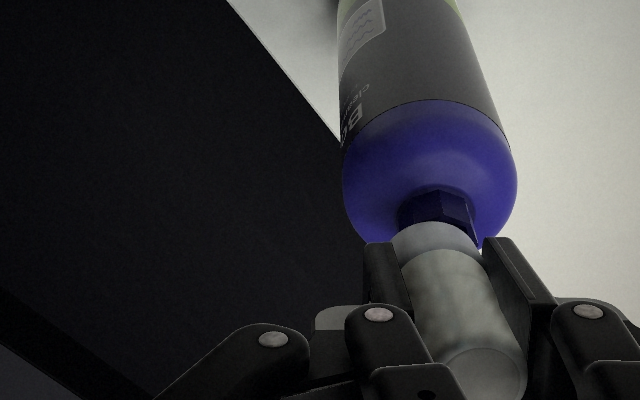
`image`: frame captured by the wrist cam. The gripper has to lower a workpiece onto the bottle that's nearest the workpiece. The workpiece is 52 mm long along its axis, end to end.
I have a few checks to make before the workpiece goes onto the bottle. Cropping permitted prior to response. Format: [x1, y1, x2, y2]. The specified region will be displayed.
[300, 120, 580, 400]
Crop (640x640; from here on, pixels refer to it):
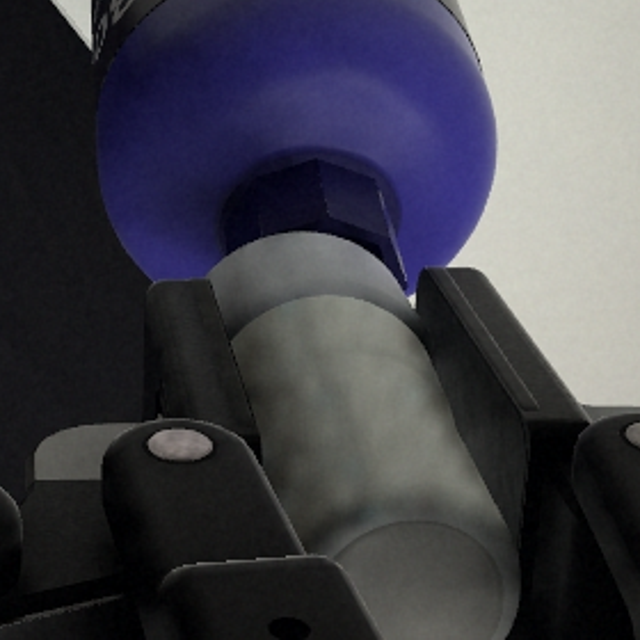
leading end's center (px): (294, 339)
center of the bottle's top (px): (319, 285)
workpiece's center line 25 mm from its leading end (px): (340, 448)
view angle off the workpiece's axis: 26°
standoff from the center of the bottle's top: 10.5 mm
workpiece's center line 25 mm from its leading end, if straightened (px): (323, 516)

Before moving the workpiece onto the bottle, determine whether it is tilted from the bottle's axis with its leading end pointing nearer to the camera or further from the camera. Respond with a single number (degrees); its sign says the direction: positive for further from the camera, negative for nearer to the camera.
+18

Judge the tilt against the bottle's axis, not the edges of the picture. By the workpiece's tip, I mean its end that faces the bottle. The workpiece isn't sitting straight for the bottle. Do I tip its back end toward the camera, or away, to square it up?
Away

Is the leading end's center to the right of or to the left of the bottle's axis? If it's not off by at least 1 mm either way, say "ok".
left

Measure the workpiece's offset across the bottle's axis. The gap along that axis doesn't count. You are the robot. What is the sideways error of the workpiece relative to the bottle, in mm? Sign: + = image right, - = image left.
-3.8 mm

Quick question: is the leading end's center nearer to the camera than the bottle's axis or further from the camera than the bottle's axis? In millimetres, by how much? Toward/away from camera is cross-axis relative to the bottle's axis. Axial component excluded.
2.3 mm nearer

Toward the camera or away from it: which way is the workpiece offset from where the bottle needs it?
Toward

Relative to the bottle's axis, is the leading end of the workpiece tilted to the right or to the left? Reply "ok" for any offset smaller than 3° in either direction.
left
